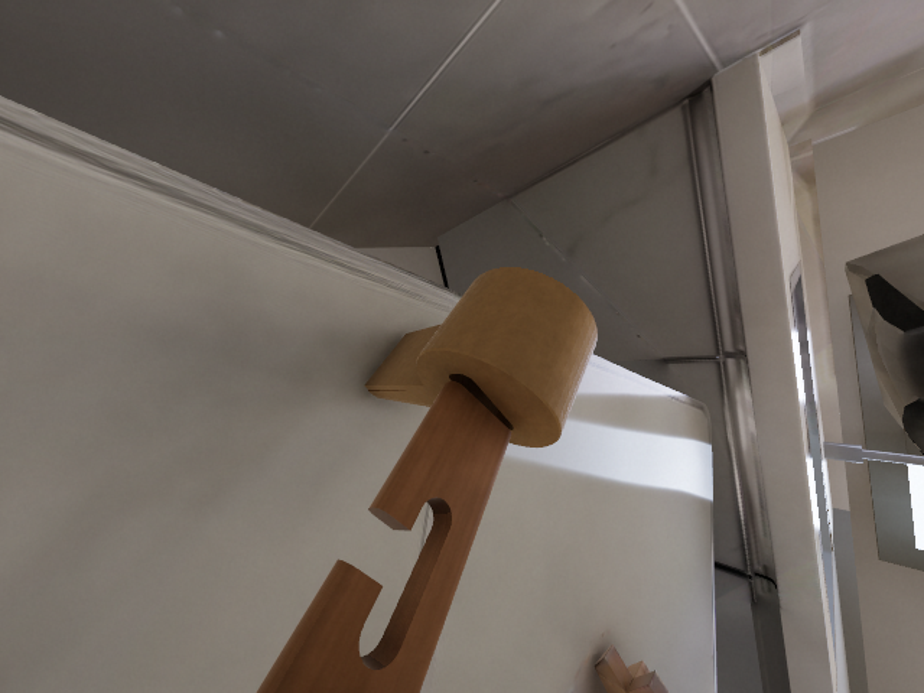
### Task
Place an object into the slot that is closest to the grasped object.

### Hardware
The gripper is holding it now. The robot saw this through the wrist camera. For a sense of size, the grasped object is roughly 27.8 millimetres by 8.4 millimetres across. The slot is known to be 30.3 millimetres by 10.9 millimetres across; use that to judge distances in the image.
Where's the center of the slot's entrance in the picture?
(482, 403)

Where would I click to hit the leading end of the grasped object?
(477, 411)

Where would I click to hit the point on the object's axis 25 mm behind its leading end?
(444, 481)

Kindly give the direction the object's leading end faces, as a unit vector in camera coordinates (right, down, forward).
[0.39, -0.62, 0.68]

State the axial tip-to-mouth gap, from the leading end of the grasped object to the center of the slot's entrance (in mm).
3.8

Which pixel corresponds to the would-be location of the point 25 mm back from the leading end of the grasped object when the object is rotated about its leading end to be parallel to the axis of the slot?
(437, 484)

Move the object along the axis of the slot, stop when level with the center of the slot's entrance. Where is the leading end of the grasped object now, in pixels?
(483, 401)

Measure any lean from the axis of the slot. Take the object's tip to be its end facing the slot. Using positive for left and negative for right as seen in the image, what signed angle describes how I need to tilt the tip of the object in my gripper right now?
-3°

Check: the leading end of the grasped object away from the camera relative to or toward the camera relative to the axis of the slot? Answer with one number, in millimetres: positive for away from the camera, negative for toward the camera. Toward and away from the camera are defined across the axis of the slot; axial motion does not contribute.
-1.7

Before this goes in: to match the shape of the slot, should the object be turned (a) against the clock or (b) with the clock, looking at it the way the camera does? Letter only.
b

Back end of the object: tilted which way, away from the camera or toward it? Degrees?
Toward the camera, 13°
